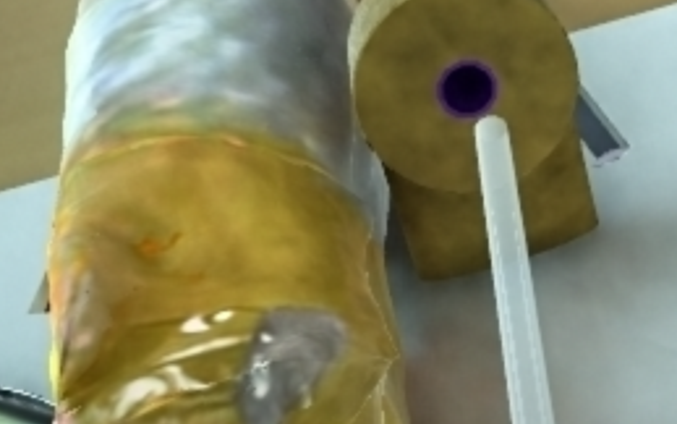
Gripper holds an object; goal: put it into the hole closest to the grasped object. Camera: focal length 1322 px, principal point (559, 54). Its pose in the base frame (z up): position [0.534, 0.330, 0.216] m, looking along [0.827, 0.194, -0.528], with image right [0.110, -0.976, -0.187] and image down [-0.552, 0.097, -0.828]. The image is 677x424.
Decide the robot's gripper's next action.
Swing the object's rear end 7.3° to the right and 16.9° nearer to the camera, pivoting on its leading end. Shift the object 1.7 mm to the left and 4.4 mm nearer to the camera. Then push it straight in.

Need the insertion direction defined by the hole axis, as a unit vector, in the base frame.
[0.92, 0.33, -0.20]

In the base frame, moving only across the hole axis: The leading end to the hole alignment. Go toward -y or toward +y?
+y

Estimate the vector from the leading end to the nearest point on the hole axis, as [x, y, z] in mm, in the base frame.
[0.2, 2.1, 4.2]

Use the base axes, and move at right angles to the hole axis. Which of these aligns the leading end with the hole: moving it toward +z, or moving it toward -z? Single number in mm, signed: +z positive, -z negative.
4.2

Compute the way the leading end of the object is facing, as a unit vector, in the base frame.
[0.97, 0.23, 0.10]

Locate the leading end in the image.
(491, 128)

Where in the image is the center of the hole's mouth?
(467, 89)

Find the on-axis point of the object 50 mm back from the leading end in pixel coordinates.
(521, 339)

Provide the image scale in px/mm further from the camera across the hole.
5.0

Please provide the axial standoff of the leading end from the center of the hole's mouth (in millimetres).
11.0 mm

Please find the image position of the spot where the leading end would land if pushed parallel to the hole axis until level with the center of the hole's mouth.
(483, 107)

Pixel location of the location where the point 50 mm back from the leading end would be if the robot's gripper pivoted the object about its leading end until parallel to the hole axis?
(535, 252)
